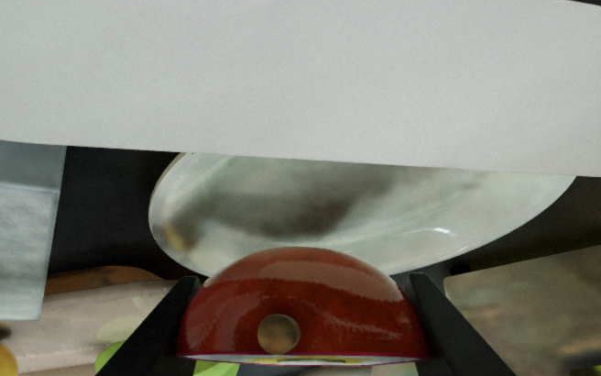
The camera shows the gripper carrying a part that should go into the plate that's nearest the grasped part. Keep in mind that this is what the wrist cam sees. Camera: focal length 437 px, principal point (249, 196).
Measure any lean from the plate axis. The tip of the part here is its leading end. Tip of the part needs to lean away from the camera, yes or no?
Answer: Yes

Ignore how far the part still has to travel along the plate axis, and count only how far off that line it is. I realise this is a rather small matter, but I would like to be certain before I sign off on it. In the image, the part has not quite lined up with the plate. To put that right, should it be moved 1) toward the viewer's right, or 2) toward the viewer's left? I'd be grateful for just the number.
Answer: 1

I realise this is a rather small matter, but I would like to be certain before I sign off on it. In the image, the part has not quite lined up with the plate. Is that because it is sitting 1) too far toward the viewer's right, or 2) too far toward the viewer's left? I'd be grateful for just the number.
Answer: 2

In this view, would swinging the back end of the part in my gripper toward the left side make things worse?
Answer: Yes

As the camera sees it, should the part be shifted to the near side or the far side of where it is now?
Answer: the near side

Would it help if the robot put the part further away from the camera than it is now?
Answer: No

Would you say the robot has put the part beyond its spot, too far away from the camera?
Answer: Yes
